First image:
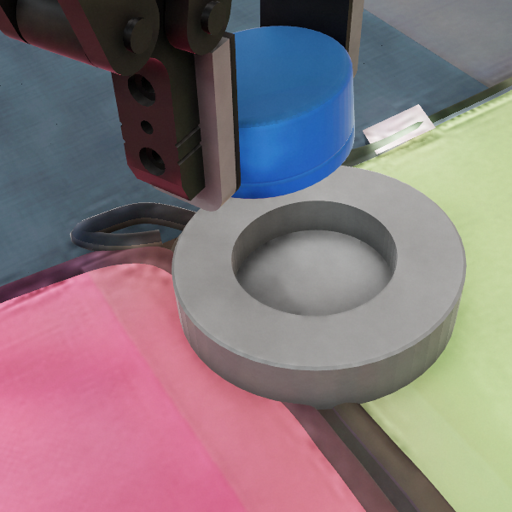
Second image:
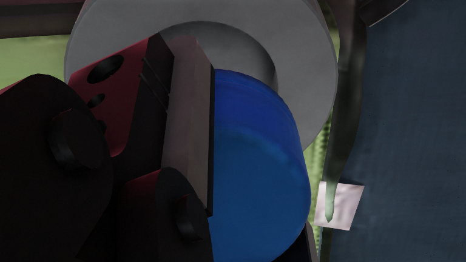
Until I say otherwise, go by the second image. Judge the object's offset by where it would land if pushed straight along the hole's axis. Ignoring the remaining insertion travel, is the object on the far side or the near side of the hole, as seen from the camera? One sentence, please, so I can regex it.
It is on the near side.

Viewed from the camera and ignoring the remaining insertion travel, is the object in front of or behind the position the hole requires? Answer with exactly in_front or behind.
in_front

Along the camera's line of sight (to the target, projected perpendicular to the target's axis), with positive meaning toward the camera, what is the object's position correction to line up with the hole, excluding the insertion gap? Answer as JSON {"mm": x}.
{"mm": -12.7}

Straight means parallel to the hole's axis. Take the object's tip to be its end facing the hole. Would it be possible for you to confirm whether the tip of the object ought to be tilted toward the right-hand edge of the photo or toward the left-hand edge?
It ought to be tilted toward the right-hand edge.

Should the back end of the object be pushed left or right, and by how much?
Left, 3°

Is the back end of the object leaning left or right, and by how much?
Right, 3°
